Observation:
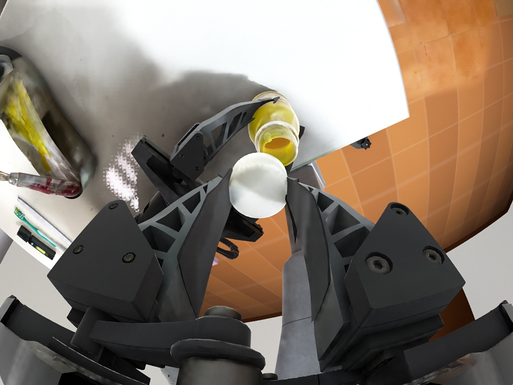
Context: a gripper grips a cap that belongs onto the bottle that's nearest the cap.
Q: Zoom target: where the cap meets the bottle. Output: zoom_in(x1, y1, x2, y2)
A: zoom_in(190, 110, 330, 250)
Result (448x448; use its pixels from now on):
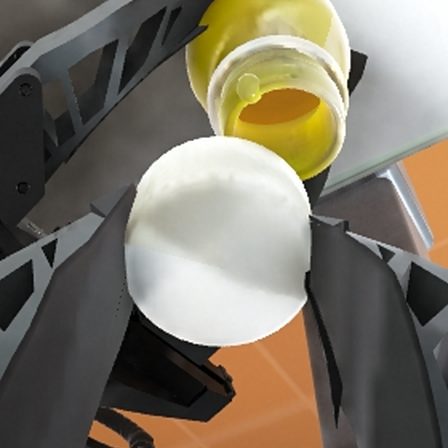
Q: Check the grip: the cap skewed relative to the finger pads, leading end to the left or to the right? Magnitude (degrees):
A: 0.0°
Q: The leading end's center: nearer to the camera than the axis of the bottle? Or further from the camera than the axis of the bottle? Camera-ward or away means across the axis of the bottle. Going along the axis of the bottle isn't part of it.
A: nearer
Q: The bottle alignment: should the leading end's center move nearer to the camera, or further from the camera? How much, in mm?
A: 2.1 mm further
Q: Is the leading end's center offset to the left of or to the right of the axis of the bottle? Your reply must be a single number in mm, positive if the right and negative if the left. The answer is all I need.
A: -13.9
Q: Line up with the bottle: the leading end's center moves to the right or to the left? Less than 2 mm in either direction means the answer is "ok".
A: right
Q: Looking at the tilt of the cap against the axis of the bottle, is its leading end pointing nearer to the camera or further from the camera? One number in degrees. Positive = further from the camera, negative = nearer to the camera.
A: 12.7
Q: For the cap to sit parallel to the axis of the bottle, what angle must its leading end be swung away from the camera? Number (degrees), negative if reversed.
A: -12.7
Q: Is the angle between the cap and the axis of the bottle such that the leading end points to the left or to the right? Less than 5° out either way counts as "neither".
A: neither
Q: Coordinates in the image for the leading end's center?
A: (220, 221)
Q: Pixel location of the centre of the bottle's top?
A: (282, 133)
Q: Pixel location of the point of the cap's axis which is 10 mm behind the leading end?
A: (220, 247)
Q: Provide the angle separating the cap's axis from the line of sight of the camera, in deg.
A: 25.5
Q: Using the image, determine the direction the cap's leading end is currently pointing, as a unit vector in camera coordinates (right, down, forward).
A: [0.02, -0.48, 0.87]
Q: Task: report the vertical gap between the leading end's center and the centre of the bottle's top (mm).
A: 29.6
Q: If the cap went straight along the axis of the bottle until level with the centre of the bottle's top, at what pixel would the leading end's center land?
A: (215, 133)
